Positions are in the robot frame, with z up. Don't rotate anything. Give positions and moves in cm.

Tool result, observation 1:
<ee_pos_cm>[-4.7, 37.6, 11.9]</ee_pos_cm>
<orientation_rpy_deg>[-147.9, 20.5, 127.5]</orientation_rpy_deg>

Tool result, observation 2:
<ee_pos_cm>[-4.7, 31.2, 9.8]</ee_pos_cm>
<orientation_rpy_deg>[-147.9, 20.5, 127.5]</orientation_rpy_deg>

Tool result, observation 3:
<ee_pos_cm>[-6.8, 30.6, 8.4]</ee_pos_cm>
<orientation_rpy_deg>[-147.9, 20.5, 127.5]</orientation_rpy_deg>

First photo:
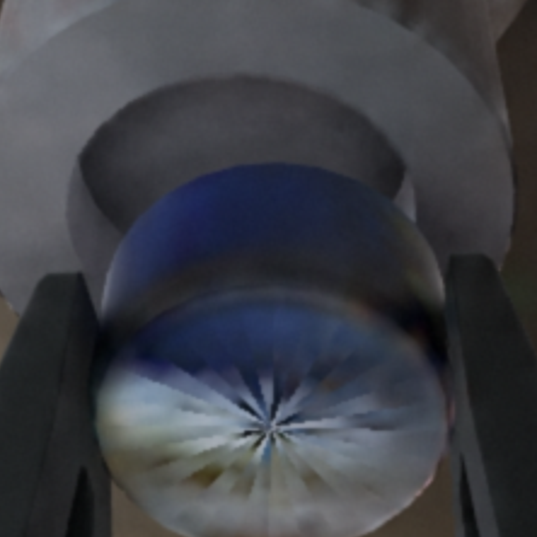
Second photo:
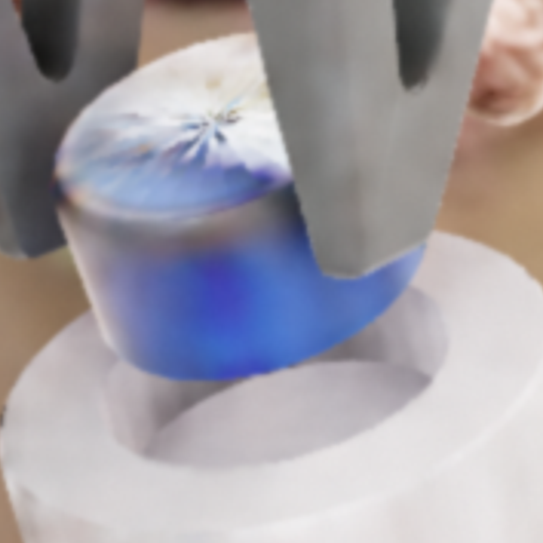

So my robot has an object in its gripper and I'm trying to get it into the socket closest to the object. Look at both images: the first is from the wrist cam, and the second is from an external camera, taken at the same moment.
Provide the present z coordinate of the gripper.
8.4 cm
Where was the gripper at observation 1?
[-4.7, 37.6, 11.9]
